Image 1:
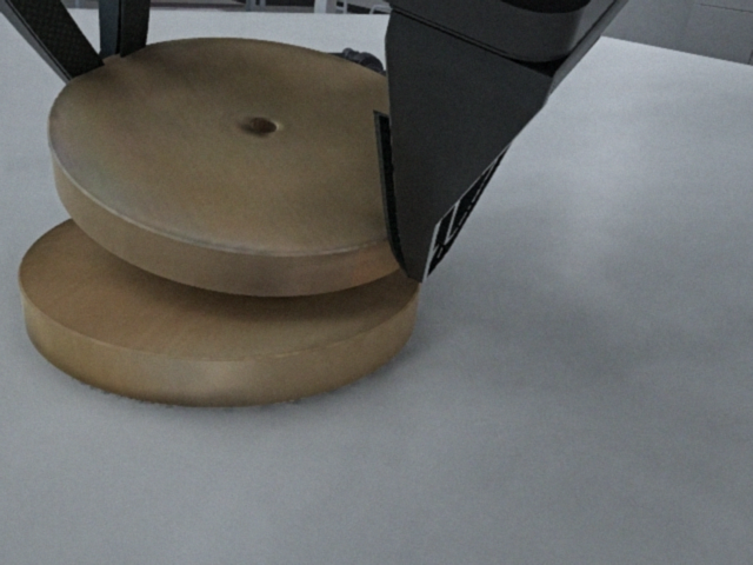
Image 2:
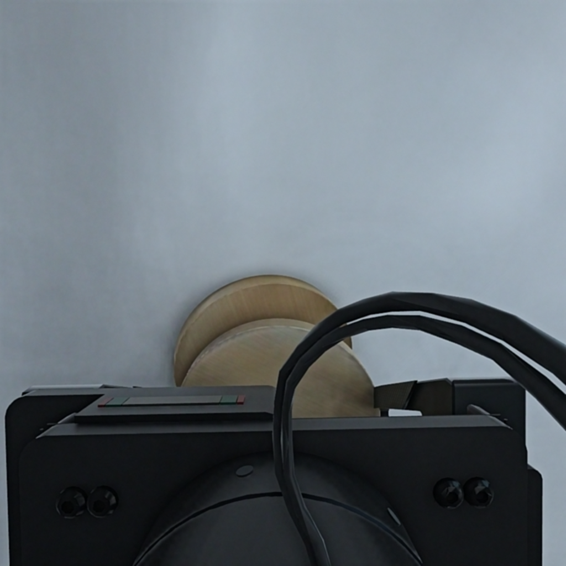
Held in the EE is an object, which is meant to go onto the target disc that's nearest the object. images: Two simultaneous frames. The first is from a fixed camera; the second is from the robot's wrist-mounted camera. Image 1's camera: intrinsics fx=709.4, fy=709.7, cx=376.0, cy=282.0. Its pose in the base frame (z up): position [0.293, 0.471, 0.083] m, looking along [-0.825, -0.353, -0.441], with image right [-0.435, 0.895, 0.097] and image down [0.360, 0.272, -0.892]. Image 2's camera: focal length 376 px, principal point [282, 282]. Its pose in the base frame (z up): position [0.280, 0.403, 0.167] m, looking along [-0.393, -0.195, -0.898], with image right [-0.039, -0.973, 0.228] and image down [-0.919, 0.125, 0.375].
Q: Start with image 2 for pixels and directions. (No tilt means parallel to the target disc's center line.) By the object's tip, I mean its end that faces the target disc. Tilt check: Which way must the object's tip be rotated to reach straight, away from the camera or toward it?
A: The tip must be rotated 13.7° toward the camera.
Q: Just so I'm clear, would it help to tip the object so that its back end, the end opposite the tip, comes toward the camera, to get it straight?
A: No
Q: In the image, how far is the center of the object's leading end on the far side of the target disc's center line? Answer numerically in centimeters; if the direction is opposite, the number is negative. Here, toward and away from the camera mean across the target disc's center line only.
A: 1.16
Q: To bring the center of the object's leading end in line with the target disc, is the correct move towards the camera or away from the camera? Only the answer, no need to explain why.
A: towards
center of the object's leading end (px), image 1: [260, 165]
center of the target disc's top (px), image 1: [230, 253]
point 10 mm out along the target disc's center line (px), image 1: [231, 214]
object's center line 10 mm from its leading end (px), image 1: [263, 129]
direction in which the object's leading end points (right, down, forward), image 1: [-0.18, 0.73, 0.66]
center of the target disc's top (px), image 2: [268, 367]
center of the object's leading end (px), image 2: [277, 411]
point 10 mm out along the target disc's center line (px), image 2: [272, 379]
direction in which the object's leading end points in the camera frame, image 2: [-0.02, -0.20, 0.98]
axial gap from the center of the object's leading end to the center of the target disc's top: 1.88 cm
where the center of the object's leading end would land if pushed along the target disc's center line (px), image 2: [269, 386]
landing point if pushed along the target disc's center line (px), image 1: [258, 238]
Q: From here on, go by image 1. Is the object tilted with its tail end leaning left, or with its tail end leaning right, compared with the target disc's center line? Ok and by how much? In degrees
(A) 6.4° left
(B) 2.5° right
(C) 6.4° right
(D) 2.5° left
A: B
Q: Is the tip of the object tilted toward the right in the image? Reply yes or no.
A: no
